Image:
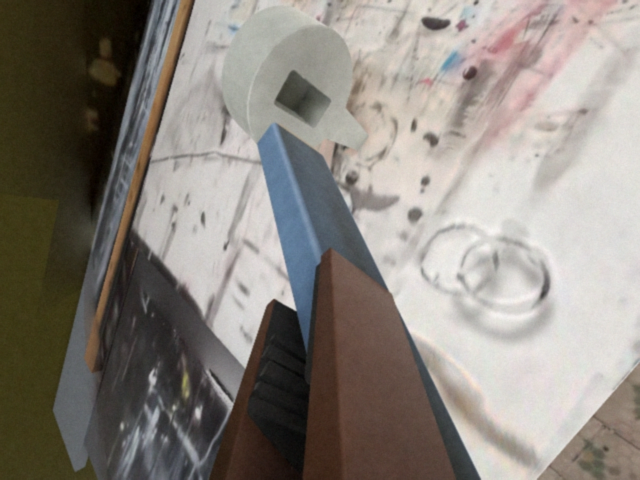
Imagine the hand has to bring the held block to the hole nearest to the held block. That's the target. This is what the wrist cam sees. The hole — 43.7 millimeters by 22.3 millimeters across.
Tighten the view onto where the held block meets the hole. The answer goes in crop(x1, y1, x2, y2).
crop(110, 0, 440, 330)
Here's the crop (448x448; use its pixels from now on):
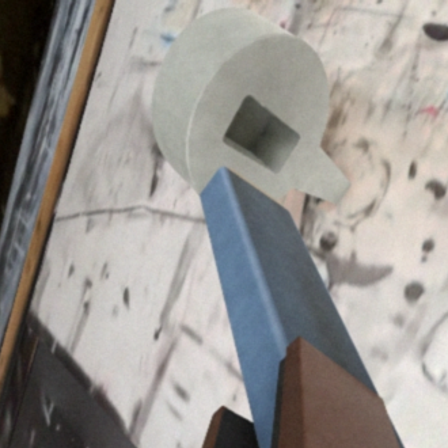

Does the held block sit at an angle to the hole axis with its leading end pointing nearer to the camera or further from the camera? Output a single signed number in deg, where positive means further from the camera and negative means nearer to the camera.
20

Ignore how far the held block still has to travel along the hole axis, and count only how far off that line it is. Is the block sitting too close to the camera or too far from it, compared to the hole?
Too close

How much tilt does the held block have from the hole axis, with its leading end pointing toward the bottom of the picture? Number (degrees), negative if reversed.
-12

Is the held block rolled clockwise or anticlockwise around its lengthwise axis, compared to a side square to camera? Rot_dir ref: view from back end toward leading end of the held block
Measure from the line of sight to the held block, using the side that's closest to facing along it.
Anticlockwise
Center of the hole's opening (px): [264, 138]
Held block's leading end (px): [244, 199]
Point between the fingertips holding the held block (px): [295, 409]
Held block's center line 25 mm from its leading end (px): [257, 234]
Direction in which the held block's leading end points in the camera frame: [-0.27, -0.75, 0.61]
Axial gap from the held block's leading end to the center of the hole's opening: 27 mm
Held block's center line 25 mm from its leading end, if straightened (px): [280, 233]
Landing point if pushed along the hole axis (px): [211, 167]
